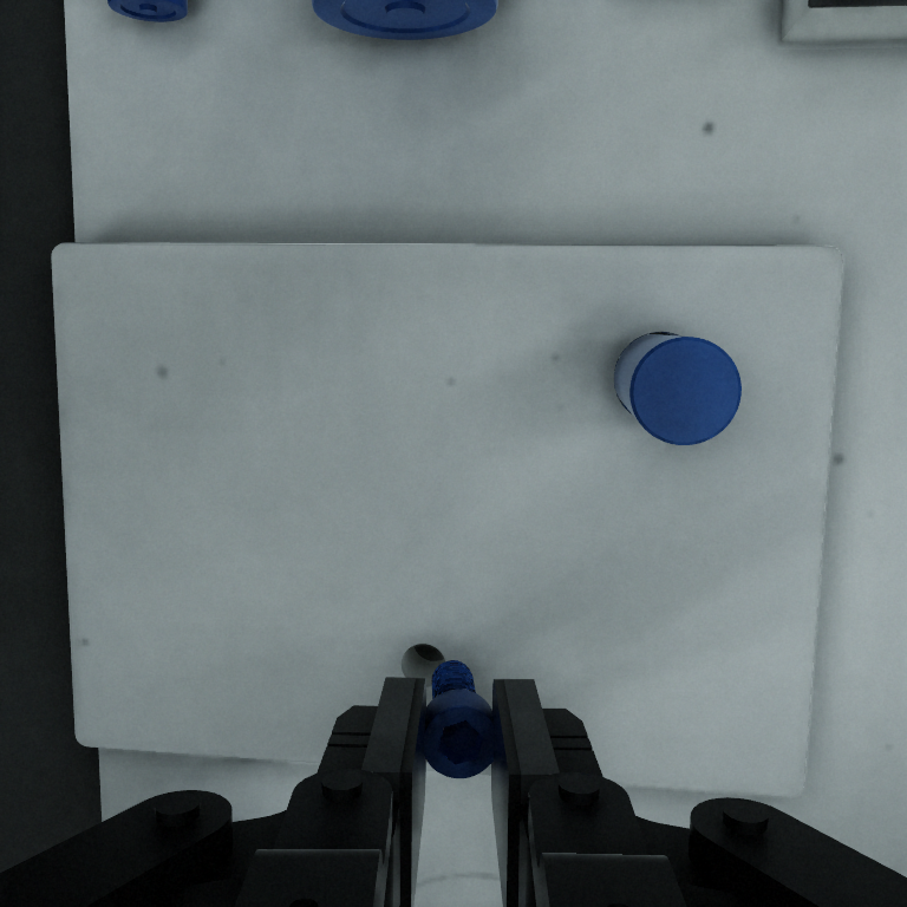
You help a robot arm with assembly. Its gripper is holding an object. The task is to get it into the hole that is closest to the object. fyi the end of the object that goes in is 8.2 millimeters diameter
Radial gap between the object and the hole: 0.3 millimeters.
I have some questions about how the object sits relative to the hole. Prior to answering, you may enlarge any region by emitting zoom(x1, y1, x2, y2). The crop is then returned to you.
zoom(330, 580, 520, 770)
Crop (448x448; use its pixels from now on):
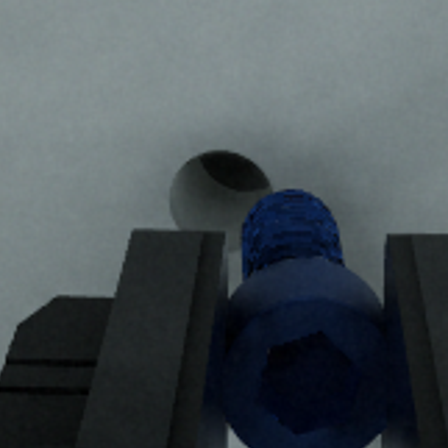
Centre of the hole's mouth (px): [221, 202]
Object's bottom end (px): [289, 236]
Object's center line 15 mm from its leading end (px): [298, 311]
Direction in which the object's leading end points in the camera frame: [-0.05, -0.13, 0.99]

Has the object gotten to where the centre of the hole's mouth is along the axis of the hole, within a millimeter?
No
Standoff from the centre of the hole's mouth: 4.7 mm
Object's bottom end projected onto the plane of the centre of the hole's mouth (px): [296, 214]
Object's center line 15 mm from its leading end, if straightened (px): [266, 313]

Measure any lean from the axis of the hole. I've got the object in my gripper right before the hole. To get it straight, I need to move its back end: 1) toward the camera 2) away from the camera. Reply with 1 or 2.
2

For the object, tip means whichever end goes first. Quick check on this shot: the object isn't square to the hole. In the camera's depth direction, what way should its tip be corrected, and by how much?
Toward the camera, 4°

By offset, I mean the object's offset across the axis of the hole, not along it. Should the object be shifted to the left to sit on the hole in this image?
Yes

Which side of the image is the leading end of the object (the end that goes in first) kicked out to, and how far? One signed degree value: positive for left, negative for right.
9°
